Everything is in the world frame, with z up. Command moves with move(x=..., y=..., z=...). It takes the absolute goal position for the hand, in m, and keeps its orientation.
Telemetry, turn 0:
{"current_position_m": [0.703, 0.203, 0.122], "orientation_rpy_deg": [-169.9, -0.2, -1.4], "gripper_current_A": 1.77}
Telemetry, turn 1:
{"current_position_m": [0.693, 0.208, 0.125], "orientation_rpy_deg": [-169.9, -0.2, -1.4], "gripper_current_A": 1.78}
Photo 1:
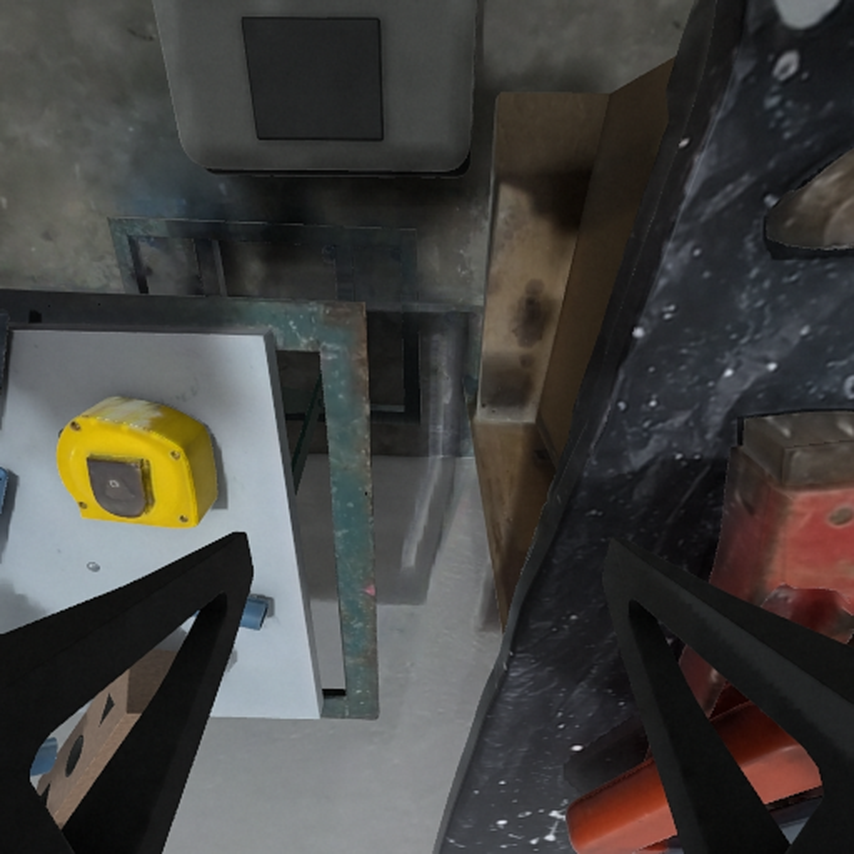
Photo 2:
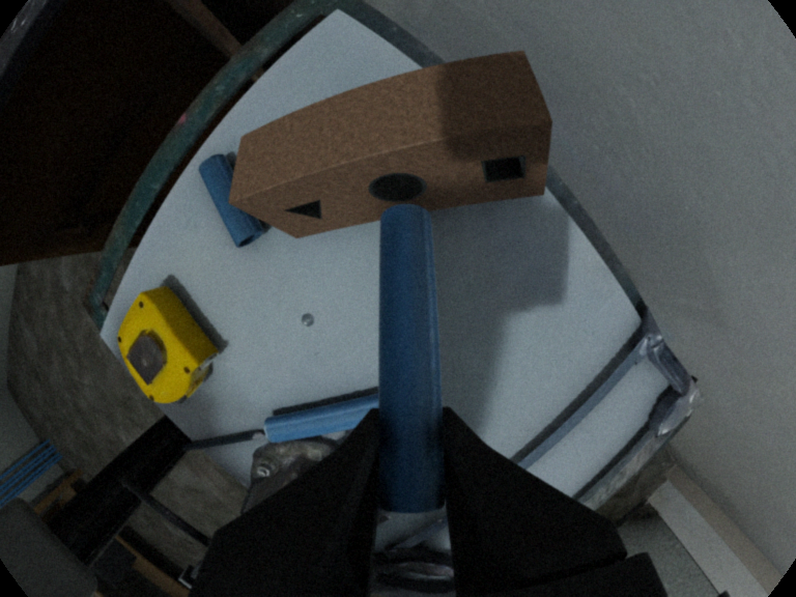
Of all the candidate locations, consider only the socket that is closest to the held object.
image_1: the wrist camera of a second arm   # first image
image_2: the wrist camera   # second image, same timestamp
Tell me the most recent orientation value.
[-169.9, -0.2, -1.4]

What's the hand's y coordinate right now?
0.208 m

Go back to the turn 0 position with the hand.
move(x=0.703, y=0.203, z=0.122)
